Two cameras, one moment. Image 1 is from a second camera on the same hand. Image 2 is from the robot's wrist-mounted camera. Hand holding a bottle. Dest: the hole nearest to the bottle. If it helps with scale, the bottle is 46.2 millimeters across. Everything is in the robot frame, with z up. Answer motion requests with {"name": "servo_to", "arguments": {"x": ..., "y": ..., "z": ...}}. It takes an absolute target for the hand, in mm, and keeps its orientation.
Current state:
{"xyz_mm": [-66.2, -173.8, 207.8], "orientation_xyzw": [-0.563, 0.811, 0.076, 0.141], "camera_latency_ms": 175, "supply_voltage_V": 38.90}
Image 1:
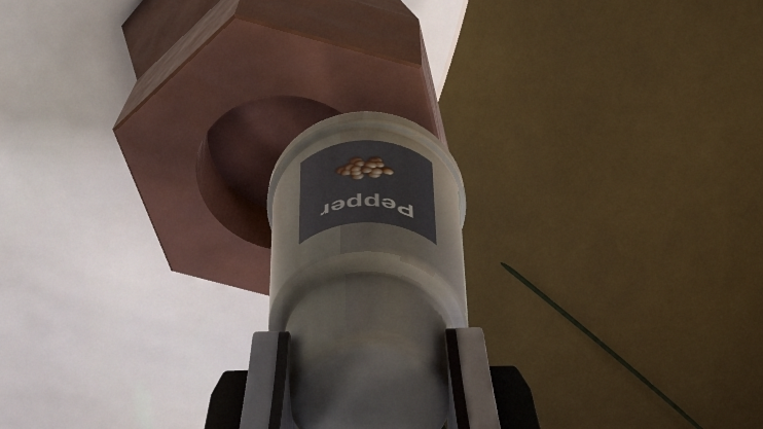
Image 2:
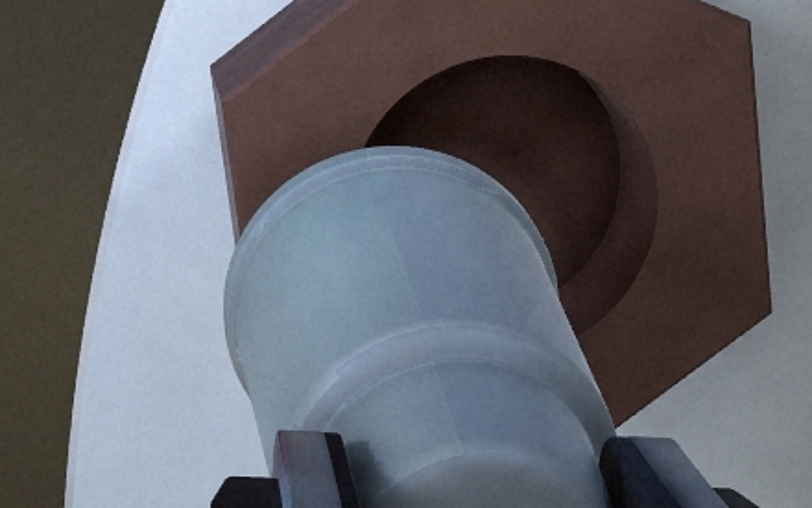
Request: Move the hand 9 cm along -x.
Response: {"name": "servo_to", "arguments": {"x": -156.2, "y": -173.8, "z": 207.8}}
